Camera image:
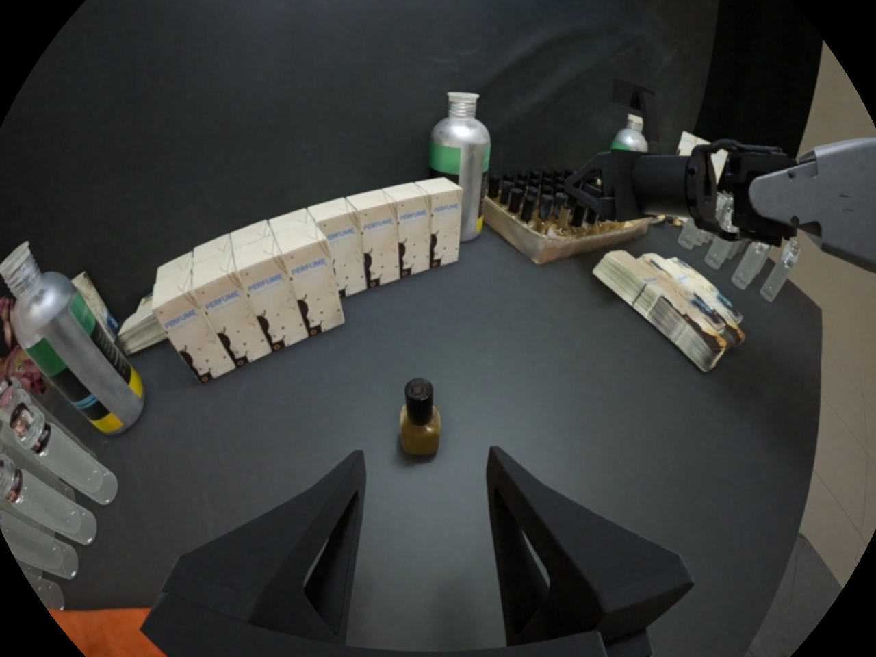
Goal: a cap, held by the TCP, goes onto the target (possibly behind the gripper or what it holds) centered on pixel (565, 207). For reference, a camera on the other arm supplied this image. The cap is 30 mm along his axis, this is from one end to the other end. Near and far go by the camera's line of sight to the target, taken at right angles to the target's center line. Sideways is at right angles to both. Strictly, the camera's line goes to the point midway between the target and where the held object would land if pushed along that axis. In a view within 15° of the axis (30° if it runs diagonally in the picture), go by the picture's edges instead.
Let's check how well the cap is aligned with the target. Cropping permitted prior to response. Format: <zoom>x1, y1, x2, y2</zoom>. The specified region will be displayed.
<zoom>530, 160, 630, 260</zoom>
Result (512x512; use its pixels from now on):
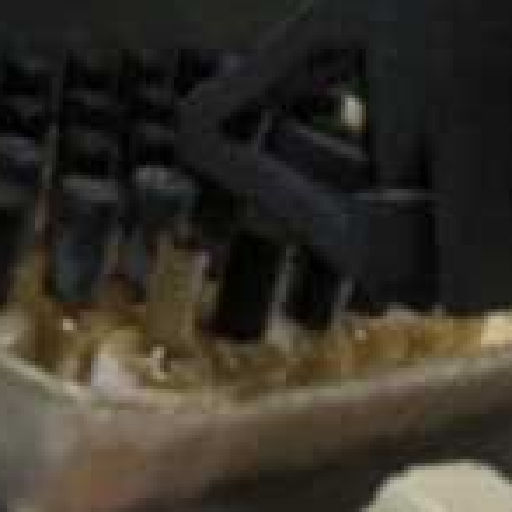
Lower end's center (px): (209, 177)
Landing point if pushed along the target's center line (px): (192, 249)
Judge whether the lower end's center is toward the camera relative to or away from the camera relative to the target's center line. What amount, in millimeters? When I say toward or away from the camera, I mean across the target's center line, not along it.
Unclear from this view: probably between 7.0 mm toward and 4.0 mm away. I'd look again from closer, or from another side.
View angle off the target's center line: 68.9°
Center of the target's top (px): (183, 244)
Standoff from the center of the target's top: 18.9 mm
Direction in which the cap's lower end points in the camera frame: [-0.10, 0.60, 0.79]
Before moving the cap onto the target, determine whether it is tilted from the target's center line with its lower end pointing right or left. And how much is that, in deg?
Left, 6.6°
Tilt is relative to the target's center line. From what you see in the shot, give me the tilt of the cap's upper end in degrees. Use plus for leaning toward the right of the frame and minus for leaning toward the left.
6.6°
